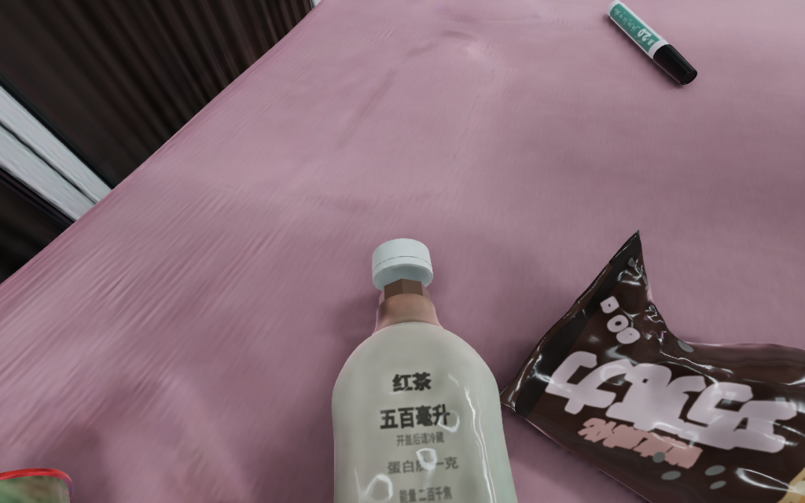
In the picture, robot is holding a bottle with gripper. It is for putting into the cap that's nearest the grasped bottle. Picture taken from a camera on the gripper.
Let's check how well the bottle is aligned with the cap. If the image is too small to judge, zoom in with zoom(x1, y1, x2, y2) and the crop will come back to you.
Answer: zoom(270, 243, 530, 503)
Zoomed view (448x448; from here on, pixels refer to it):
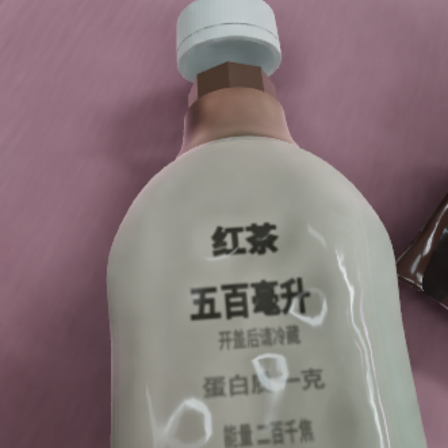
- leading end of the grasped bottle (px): [231, 91]
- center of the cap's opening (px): [229, 64]
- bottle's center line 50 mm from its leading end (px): [246, 254]
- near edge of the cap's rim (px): [227, 39]
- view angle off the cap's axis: 60°
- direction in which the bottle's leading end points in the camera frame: [-0.07, -0.66, 0.75]
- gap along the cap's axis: 7.1 mm
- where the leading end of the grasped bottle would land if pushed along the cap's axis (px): [229, 70]
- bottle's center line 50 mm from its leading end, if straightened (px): [248, 271]
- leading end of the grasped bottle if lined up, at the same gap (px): [231, 85]

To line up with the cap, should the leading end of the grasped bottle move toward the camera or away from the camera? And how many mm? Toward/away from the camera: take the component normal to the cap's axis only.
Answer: toward, 3.7 mm

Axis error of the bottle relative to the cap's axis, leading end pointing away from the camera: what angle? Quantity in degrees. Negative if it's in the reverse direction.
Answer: 14

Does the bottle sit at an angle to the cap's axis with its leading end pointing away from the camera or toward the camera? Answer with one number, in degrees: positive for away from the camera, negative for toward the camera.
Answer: 14
